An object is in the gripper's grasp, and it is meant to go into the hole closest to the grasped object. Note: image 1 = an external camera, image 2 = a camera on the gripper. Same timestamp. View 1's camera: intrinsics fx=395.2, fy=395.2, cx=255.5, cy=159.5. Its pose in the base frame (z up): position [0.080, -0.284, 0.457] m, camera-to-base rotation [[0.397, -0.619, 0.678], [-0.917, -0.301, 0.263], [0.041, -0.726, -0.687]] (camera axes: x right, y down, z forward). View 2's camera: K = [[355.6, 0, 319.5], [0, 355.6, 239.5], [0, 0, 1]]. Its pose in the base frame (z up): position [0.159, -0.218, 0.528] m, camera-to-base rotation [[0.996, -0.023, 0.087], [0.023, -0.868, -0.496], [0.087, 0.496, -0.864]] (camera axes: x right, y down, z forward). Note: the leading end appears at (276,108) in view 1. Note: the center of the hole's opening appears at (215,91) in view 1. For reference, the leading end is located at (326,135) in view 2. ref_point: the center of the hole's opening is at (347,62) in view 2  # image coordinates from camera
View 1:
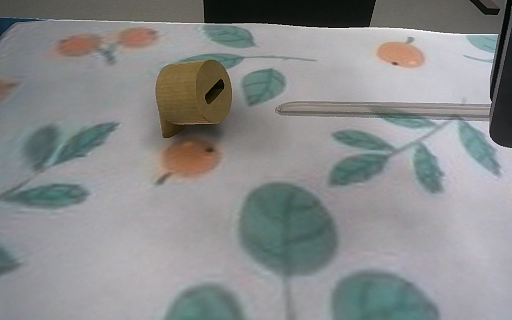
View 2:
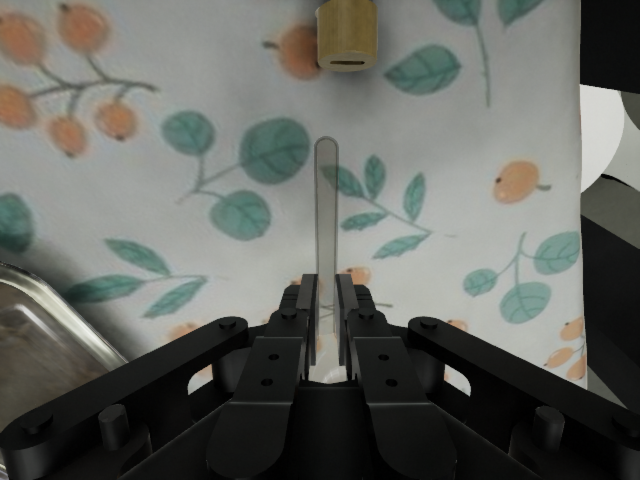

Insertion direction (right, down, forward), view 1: [-0.87, -0.03, 0.49]
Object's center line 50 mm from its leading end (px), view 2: (325,256)

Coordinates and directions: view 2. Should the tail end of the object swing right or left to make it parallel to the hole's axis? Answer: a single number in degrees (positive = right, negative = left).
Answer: 1

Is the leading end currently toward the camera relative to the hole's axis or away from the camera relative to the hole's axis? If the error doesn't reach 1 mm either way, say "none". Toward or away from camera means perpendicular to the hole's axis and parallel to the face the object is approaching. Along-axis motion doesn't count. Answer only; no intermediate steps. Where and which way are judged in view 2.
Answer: Away

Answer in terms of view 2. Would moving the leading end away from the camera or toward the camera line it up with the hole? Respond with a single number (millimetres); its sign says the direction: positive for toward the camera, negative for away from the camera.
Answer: 2.0

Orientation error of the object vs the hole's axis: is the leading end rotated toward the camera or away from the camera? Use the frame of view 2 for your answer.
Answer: Toward

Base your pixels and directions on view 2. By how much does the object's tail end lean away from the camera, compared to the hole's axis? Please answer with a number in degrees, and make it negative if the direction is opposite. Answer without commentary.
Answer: 5
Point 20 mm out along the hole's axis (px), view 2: (347,117)
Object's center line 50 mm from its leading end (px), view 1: (457,114)
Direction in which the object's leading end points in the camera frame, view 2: [0.00, -0.97, -0.24]

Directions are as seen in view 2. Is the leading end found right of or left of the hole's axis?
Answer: Left

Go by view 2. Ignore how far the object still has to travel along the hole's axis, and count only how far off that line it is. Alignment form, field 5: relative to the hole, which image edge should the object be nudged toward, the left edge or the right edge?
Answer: Right edge
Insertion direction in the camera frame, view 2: [-0.01, -0.99, -0.16]
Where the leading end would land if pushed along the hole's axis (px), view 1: (207,110)

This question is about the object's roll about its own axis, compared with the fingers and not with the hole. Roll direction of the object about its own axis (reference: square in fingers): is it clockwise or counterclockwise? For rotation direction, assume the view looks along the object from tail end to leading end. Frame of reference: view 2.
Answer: Clockwise

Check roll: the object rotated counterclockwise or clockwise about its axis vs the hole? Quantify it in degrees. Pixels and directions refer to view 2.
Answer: Clockwise, 14°
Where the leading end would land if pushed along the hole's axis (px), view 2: (326,65)
